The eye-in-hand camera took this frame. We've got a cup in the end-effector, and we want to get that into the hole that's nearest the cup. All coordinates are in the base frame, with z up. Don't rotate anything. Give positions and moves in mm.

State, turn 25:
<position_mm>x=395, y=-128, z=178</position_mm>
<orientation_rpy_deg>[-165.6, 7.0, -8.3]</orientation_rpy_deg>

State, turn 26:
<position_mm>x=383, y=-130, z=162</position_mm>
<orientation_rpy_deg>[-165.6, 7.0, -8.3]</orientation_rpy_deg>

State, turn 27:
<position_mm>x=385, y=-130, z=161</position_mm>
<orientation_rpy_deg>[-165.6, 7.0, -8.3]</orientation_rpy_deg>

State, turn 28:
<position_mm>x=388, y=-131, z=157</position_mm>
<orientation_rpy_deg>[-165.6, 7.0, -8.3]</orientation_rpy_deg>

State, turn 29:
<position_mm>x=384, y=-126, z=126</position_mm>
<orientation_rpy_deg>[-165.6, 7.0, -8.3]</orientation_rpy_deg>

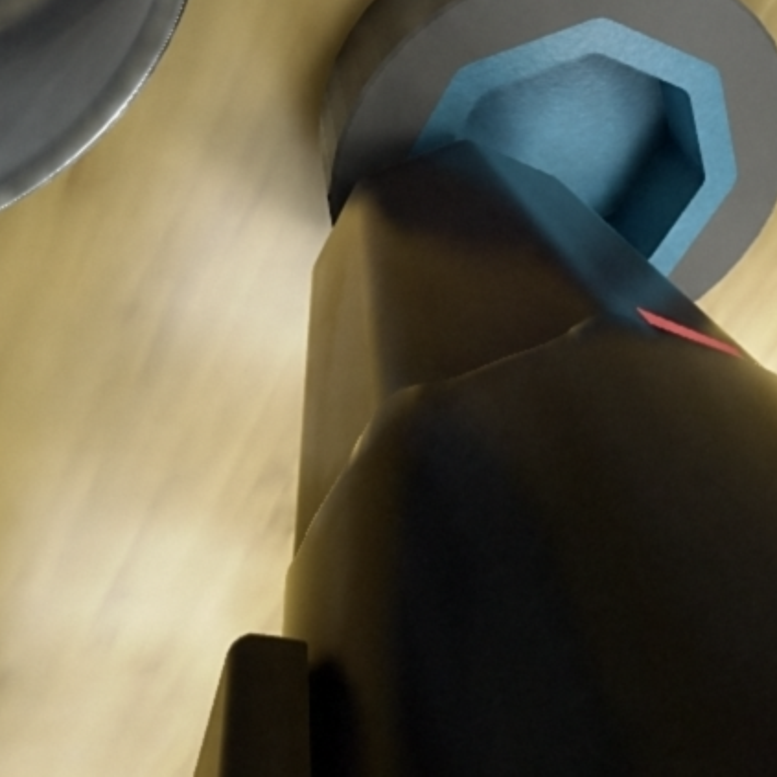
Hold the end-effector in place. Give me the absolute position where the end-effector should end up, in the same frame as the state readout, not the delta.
x=384, y=-126, z=126

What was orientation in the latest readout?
[-165.6, 7.0, -8.3]

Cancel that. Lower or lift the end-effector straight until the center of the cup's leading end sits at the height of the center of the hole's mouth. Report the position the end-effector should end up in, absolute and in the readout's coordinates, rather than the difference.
x=384, y=-126, z=119

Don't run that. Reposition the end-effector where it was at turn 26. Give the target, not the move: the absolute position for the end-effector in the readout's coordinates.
x=383, y=-130, z=162
